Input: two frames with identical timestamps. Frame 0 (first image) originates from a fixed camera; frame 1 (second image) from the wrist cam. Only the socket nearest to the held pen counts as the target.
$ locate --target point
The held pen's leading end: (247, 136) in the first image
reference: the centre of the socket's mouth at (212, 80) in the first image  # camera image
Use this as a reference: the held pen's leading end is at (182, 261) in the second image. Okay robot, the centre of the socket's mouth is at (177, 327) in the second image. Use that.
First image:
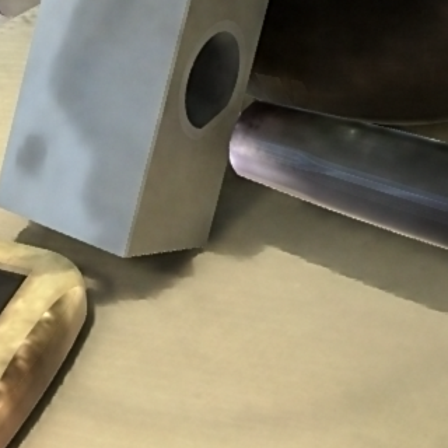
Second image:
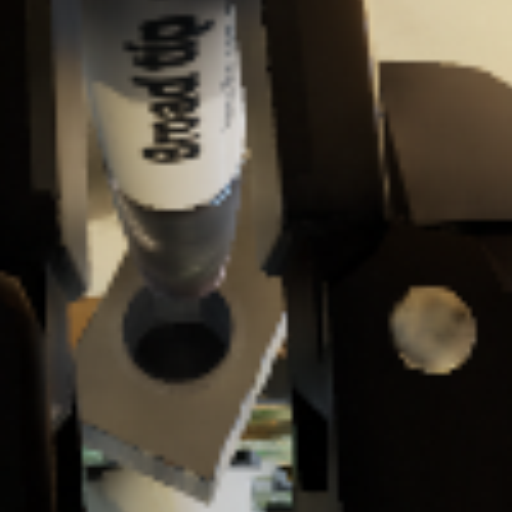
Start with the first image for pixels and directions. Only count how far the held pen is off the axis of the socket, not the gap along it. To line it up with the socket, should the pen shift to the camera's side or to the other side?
the camera's side
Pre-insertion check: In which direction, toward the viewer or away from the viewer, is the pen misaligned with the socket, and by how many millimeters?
Away from the viewer, 4.5 mm
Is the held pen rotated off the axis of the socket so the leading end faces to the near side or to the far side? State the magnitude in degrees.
far side, 0.9 deg
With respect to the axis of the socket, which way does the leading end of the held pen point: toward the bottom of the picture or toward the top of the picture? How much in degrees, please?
down, 2.0 deg
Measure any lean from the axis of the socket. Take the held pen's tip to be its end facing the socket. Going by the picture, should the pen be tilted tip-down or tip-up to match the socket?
tip-up
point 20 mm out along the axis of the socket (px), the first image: (300, 108)
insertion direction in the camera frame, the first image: [-0.78, -0.26, 0.57]
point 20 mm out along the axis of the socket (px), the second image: (174, 294)
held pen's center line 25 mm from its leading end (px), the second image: (178, 214)
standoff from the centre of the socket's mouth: 9.0 mm
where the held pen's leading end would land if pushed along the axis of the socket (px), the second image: (183, 277)
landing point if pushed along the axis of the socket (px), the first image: (209, 123)
